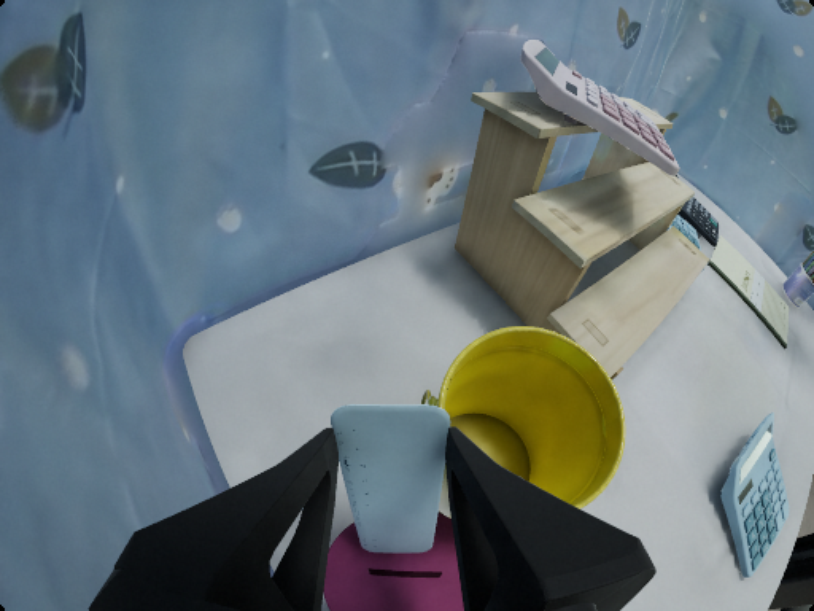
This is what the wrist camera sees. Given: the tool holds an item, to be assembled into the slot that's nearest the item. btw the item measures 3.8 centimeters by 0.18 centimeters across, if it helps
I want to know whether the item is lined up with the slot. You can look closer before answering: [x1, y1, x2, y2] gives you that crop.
[310, 381, 540, 611]
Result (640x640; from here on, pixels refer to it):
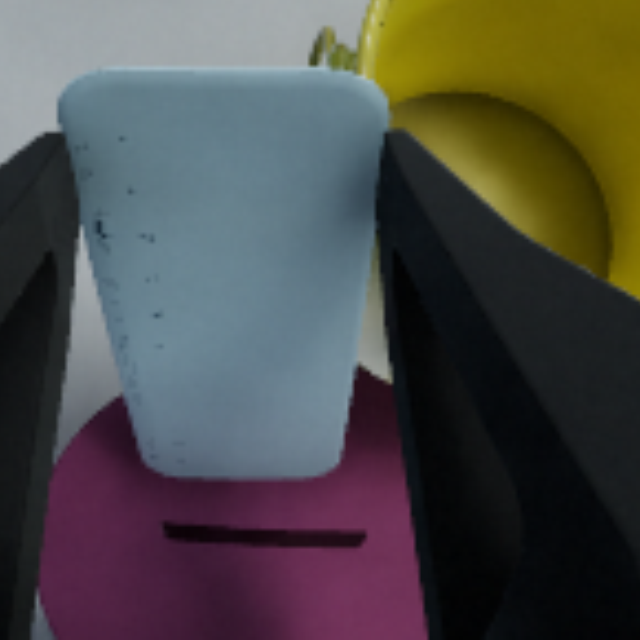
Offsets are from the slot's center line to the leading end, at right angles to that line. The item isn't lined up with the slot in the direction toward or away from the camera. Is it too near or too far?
Too far
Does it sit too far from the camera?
Yes.
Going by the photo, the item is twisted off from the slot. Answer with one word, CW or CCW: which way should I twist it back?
CW
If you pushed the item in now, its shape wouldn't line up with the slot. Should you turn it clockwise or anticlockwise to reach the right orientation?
Turn it clockwise.
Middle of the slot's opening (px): (262, 537)
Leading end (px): (241, 477)
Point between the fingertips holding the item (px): (225, 172)
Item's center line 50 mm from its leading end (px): (235, 371)
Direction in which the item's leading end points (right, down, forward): [0.00, 0.88, 0.48]
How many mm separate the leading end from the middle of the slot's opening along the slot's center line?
Hard to tell from this far: probably 0 to 14 mm. A closer look would settle it.
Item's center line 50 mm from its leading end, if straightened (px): (229, 371)
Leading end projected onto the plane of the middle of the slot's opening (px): (242, 478)
